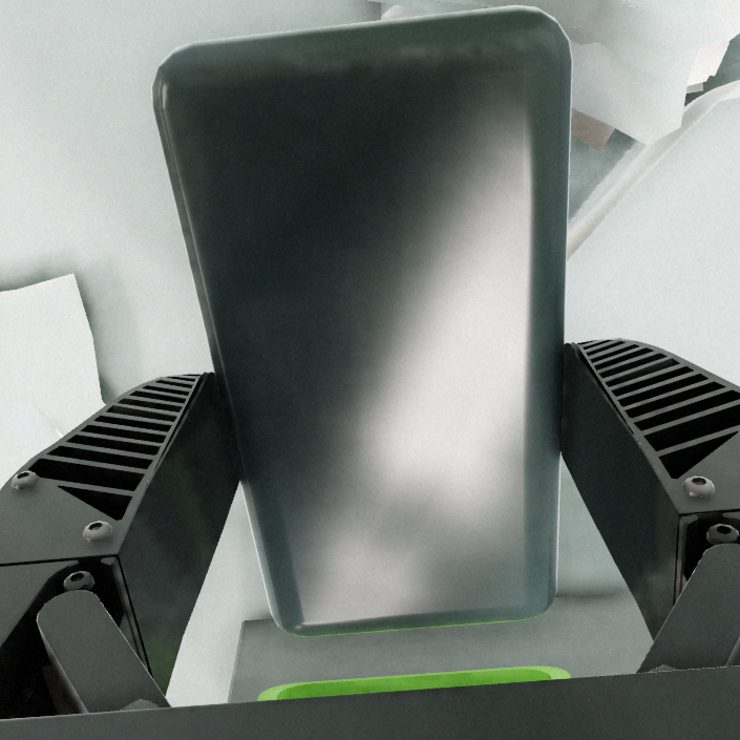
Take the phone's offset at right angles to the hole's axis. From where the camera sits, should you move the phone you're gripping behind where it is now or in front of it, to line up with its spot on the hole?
In front
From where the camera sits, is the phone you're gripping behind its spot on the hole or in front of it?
Behind
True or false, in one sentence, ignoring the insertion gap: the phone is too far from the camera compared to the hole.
True, it is too far from the camera.
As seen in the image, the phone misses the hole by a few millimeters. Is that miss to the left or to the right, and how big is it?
To the right, 2 mm
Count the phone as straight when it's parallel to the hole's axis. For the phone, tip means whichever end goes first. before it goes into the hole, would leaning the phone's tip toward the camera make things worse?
no
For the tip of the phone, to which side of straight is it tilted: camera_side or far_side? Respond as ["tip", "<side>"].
["tip", "far_side"]
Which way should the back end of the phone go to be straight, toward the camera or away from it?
Away from the camera, by 11°.
